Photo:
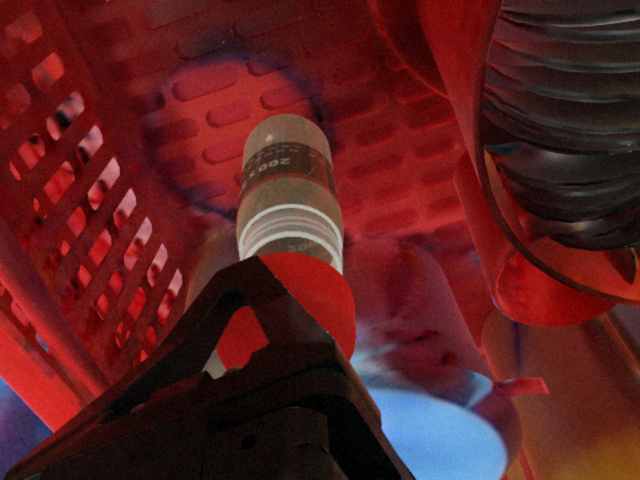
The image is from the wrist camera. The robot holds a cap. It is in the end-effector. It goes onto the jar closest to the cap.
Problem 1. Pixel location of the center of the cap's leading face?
[285, 308]

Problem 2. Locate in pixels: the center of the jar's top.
[292, 275]

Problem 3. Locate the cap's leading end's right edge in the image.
[354, 306]

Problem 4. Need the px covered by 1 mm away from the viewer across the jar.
2.4

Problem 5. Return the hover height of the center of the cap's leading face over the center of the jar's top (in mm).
17.4 mm

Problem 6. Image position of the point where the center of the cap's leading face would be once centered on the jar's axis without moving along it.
[293, 308]
